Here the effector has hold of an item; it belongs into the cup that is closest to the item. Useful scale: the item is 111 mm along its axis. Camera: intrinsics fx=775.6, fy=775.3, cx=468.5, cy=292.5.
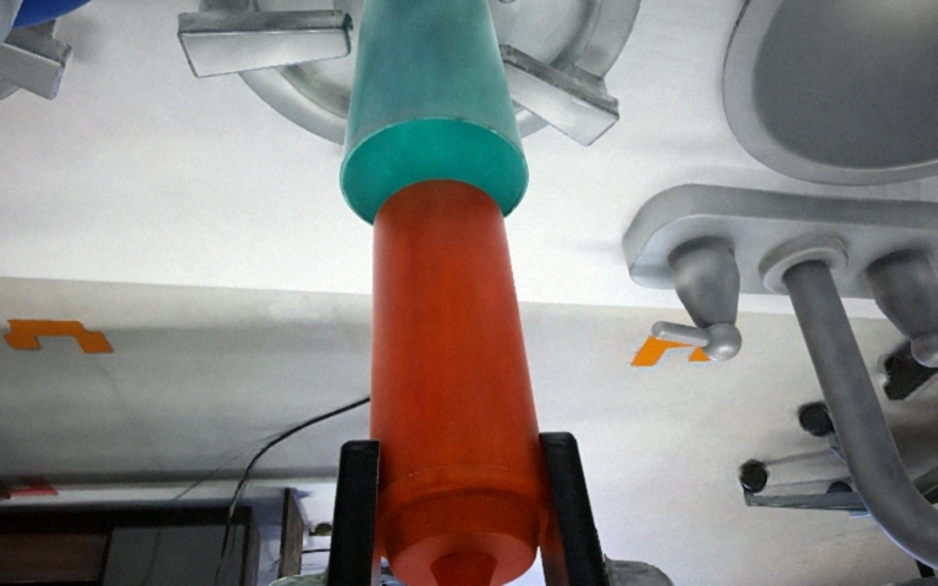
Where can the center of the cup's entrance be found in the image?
[434, 184]
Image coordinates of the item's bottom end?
[439, 230]
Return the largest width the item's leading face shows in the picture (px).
132 px
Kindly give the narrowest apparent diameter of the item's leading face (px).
98 px
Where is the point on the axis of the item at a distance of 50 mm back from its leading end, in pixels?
[451, 382]
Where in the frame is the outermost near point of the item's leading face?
[436, 178]
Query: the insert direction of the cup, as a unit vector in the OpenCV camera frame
[-0.06, -0.84, 0.54]
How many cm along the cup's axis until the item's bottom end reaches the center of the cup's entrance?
0.5 cm
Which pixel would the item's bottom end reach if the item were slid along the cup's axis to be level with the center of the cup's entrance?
[438, 215]
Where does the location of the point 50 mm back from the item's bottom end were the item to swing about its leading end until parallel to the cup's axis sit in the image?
[448, 405]
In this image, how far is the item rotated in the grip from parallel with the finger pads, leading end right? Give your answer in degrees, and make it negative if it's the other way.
-1
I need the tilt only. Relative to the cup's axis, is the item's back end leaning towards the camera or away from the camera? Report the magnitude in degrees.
towards, 11°
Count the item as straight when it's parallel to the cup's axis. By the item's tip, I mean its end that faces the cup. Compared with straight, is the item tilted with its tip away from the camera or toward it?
It's tilted with its tip away from the camera.
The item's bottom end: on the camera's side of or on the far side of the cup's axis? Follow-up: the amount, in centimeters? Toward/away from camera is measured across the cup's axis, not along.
far side, 1.2 cm
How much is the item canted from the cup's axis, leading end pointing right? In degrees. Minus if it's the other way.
-1
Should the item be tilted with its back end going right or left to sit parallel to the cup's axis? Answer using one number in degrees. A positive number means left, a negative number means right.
+1
